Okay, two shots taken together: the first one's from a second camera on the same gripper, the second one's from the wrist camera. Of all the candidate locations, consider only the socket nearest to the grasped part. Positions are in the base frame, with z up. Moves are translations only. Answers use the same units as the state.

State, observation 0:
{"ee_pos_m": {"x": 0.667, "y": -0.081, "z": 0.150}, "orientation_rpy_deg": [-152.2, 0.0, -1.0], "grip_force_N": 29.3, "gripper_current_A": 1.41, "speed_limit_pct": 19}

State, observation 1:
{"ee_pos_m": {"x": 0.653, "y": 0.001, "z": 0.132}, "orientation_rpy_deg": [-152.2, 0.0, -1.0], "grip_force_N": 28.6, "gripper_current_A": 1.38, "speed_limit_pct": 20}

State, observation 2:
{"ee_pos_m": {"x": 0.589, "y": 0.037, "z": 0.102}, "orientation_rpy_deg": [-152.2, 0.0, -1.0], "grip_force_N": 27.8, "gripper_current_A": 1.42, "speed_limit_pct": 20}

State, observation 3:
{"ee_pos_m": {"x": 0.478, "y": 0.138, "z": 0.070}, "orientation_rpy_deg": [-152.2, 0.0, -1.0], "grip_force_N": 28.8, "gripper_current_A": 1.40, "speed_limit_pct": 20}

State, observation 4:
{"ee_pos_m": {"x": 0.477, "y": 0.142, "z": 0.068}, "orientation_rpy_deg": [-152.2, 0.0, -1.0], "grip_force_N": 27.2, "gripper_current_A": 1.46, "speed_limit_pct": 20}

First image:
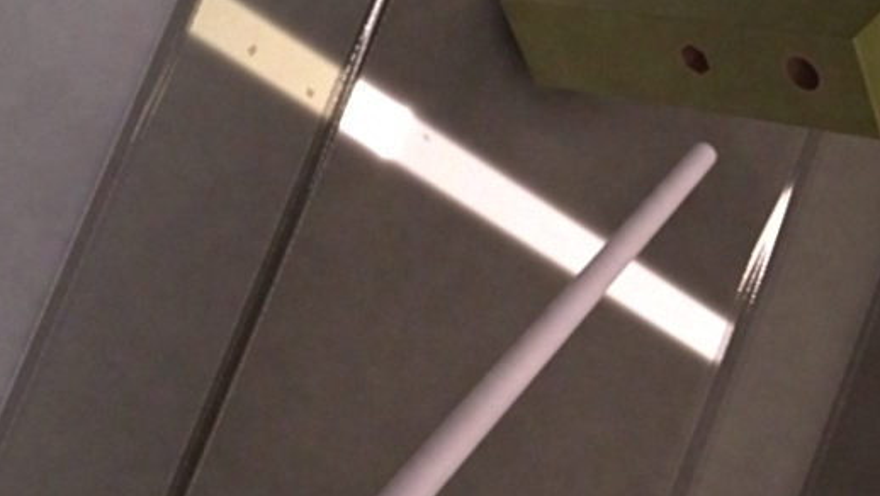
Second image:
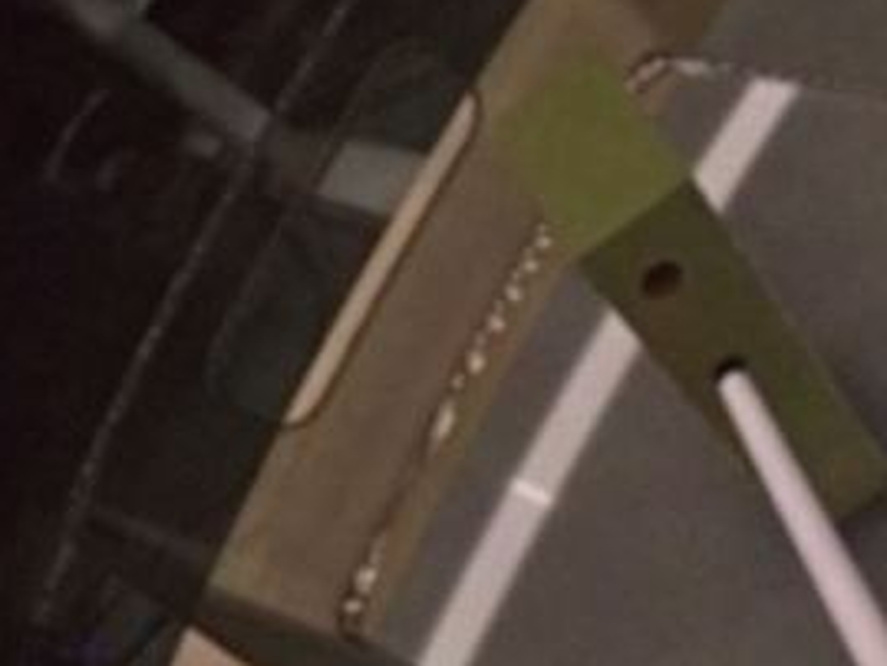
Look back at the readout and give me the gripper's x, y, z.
{"x": 0.477, "y": 0.142, "z": 0.068}

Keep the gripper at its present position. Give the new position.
{"x": 0.477, "y": 0.142, "z": 0.068}
